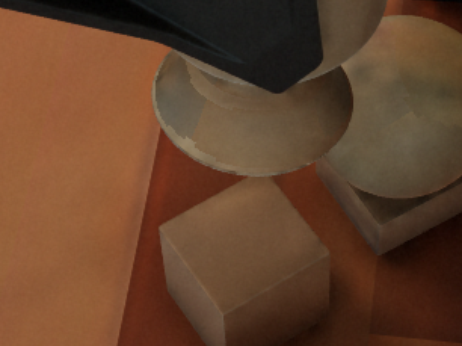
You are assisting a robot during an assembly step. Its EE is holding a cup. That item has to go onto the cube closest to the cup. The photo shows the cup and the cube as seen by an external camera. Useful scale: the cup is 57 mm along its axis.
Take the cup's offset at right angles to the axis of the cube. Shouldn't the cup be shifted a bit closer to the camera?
Yes
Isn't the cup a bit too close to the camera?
No
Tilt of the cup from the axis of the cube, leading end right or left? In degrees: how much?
left, 5°
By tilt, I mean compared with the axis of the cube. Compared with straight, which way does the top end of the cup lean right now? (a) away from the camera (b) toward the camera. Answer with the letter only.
a
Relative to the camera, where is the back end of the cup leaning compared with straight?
Away from the camera
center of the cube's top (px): [243, 238]
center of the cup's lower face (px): [252, 102]
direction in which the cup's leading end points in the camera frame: [-0.07, 0.65, 0.76]
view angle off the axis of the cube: 31°
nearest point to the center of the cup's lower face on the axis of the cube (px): [236, 118]
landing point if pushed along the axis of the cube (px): [257, 223]
